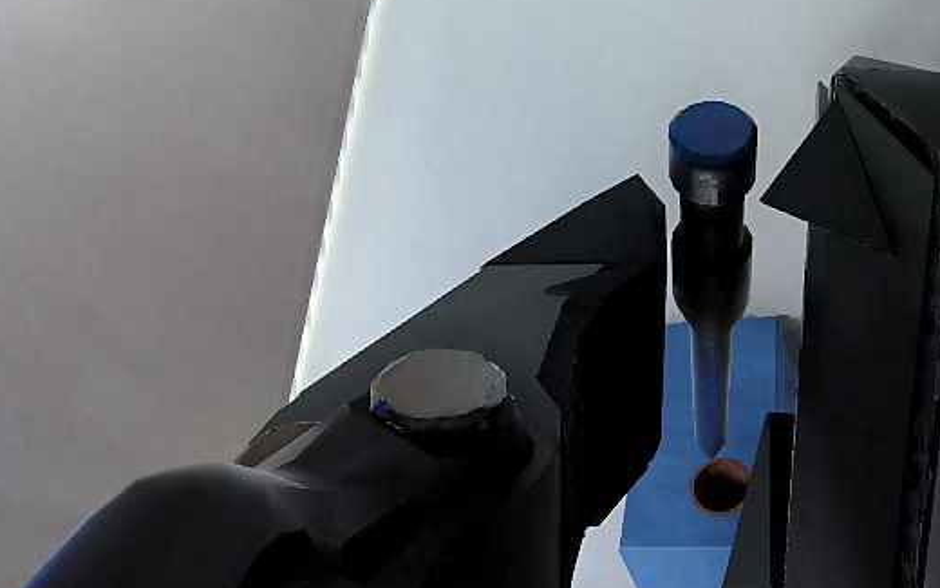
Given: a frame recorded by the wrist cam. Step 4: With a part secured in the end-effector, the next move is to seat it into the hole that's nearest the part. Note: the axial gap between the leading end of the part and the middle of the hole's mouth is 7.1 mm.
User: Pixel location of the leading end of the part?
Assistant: (710, 452)

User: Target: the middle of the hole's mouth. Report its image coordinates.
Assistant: (720, 486)

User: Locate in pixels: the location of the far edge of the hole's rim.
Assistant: (712, 462)

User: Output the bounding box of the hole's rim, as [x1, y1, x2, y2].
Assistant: [693, 461, 748, 512]

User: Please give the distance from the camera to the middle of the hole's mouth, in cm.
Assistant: 14.9 cm

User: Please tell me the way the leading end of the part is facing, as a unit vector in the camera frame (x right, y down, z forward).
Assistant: [0.08, 0.78, 0.62]

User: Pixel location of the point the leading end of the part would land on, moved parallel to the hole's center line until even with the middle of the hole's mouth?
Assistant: (722, 486)

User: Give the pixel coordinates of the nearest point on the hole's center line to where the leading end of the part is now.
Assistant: (708, 452)

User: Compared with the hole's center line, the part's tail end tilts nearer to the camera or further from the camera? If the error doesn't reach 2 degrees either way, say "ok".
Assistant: nearer

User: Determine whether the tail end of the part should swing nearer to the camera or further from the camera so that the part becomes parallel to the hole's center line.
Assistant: further

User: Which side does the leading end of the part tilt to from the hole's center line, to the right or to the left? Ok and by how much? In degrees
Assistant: left, 11 degrees
